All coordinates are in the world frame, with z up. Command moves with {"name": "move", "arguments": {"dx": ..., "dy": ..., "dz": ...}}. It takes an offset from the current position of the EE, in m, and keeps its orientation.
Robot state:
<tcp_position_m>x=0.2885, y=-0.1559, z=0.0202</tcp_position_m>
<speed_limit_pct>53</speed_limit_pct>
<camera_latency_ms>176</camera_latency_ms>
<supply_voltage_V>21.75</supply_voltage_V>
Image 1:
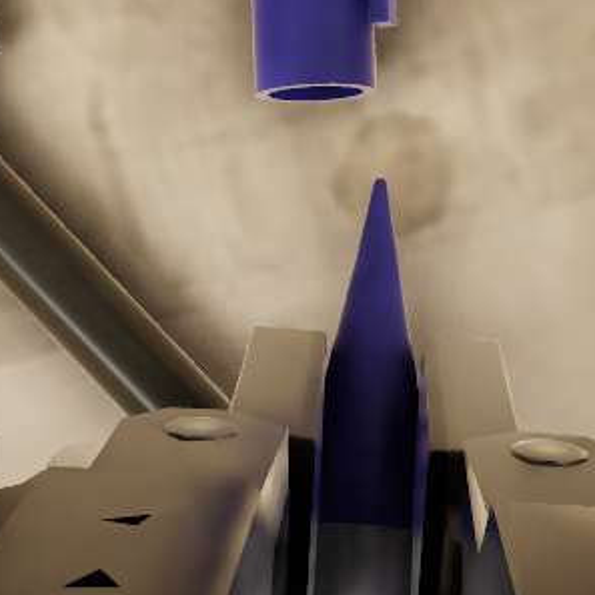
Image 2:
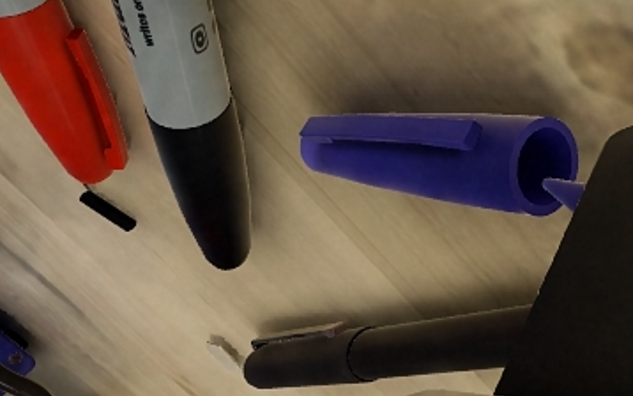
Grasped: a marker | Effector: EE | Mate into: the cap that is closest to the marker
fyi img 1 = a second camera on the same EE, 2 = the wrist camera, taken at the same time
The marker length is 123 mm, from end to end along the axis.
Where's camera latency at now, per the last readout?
176 ms

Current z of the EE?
0.0202 m
